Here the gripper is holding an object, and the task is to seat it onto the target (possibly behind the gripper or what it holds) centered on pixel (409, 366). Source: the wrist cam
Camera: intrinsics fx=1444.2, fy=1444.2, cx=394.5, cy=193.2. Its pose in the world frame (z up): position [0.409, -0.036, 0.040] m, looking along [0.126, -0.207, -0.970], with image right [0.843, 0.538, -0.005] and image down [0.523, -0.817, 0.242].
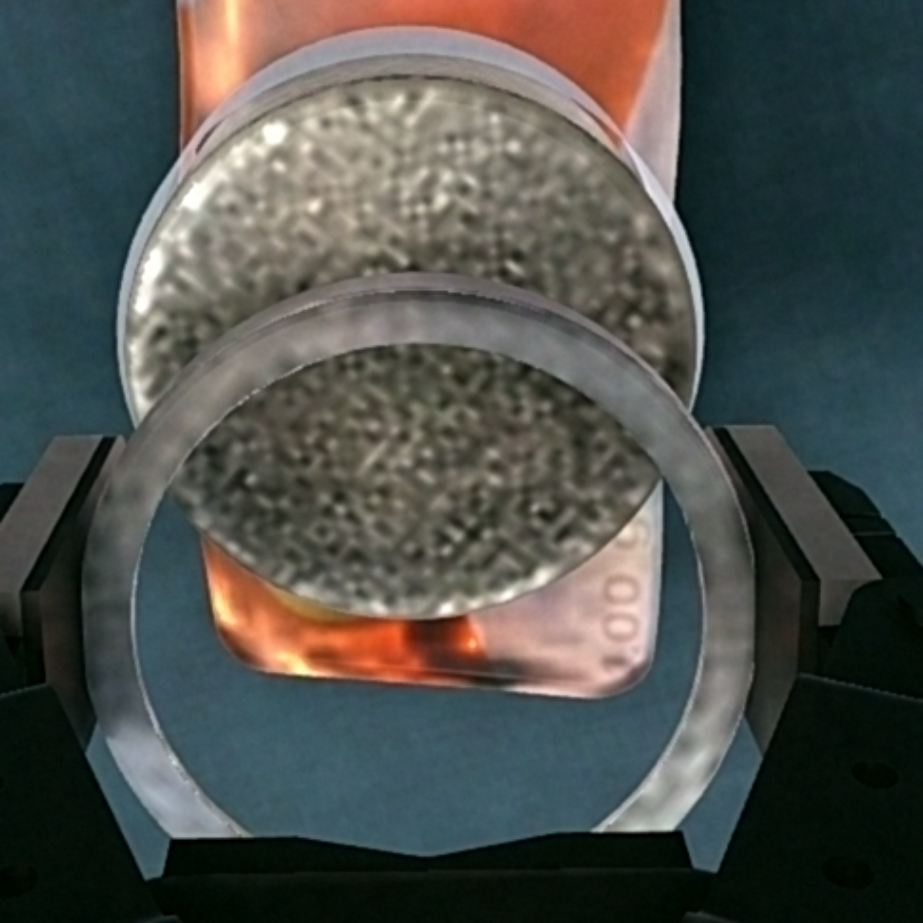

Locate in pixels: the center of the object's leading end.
(417, 590)

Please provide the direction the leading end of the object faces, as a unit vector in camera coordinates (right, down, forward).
[0.00, -0.12, 0.99]

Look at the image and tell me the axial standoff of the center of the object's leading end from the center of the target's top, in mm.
5.4 mm

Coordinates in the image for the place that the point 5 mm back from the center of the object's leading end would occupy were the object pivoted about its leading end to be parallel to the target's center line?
(418, 618)

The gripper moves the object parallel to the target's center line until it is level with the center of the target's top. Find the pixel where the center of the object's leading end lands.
(416, 563)

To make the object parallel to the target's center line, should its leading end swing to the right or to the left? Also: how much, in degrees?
right, 0.1°

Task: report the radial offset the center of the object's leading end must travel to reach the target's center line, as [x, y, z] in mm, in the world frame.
[-11.9, 17.2, 0.0]

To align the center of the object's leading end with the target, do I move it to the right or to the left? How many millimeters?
left, 0.4 mm

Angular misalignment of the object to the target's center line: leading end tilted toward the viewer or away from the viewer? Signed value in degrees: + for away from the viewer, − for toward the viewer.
+7.2

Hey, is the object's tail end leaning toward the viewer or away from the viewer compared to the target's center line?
toward

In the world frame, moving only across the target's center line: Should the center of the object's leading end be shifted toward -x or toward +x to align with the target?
-x

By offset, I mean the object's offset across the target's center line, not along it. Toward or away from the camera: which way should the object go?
Toward the camera

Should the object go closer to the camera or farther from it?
Closer

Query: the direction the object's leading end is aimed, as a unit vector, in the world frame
[0.07, -0.11, -0.99]

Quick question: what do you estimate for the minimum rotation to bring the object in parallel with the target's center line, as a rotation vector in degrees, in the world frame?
[6, 4, 0]
